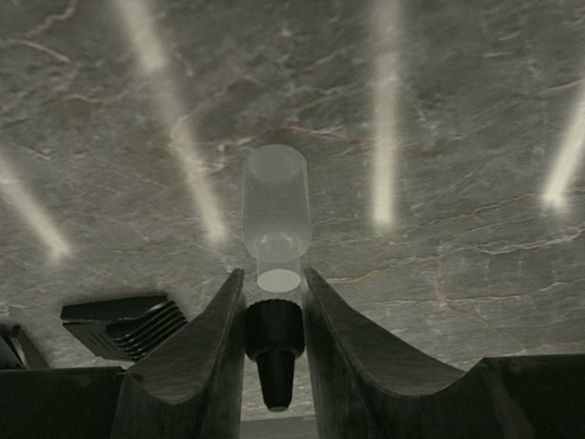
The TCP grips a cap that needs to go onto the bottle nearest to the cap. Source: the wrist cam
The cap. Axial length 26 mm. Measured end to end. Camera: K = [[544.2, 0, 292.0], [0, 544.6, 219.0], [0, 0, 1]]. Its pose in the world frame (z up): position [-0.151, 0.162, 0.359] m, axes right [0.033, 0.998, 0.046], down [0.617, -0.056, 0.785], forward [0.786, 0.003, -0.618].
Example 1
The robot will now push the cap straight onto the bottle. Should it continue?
No. Swing the cap's tail end 2 degrees toward the viewer, pivoting on its leading end. Move the cap 1.8 mm to the right and 3.4 mm toward the viewer. Then slide it straight on.
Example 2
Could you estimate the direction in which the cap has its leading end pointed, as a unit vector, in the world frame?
[-0.04, -0.02, -1.00]
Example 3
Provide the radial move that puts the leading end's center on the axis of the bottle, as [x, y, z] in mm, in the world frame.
[-3.3, 1.9, 0.0]
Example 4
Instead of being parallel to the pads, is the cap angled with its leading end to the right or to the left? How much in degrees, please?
Left, 1 degree
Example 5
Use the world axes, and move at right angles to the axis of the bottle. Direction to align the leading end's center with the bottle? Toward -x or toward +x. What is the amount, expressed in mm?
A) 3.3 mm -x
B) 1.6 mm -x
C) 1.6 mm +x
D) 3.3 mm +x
A
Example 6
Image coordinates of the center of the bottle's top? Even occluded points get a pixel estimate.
(278, 281)
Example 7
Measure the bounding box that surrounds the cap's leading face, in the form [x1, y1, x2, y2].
[244, 298, 301, 324]
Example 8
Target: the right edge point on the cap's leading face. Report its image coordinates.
(301, 310)
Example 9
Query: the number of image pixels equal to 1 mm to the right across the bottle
3.7
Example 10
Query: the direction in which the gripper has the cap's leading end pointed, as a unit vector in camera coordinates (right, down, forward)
[-0.07, -0.81, 0.59]
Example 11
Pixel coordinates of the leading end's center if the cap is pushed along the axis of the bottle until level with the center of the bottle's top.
(272, 287)
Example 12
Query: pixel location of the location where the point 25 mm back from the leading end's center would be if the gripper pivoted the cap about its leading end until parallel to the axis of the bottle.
(275, 406)
